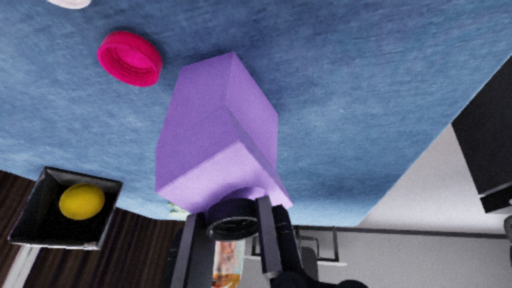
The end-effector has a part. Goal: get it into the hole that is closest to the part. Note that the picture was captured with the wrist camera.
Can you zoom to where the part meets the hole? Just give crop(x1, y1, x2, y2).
crop(180, 130, 300, 250)
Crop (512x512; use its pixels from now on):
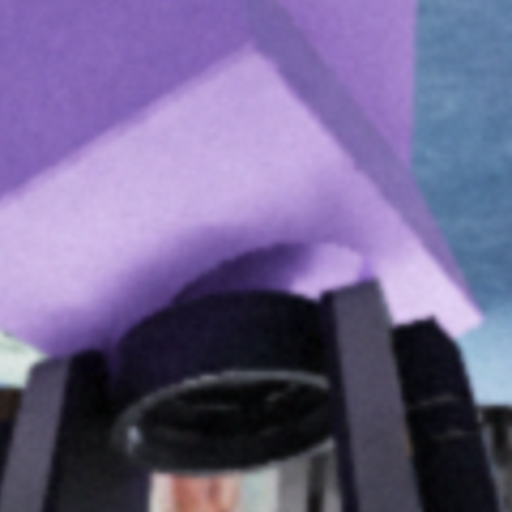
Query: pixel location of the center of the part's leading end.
(231, 345)
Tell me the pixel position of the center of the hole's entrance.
(269, 320)
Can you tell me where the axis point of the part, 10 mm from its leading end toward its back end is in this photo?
(238, 425)
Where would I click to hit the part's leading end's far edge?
(249, 393)
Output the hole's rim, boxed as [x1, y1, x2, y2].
[153, 242, 380, 390]
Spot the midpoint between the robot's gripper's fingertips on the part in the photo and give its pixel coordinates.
(230, 414)
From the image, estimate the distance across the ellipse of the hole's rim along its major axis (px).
238 px
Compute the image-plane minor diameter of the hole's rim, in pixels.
132 px
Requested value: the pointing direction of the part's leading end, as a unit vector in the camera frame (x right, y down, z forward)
[-0.14, -0.73, 0.67]
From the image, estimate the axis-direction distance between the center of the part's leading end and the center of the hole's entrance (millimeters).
3.3 mm
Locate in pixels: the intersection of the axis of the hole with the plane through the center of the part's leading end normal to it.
(276, 342)
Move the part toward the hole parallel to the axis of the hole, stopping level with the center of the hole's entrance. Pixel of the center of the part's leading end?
(225, 322)
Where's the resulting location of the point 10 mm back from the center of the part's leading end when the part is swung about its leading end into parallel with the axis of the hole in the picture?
(251, 418)
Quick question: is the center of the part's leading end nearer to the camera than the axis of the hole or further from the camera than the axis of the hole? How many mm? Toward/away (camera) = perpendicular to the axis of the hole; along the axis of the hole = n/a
Nearer, 2.8 mm
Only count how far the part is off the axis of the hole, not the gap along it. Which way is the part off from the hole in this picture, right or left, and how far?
Left, 5.4 mm
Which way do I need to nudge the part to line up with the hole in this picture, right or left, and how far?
Right, 5.4 mm
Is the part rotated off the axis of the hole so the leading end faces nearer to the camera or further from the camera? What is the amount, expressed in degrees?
Nearer, 5°
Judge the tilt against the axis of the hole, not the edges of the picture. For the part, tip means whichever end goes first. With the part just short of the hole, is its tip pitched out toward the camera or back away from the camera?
Out toward the camera
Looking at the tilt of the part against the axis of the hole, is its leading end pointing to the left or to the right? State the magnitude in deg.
Right, 10°
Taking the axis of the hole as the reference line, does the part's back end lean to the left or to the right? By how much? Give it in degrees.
Left, 10°
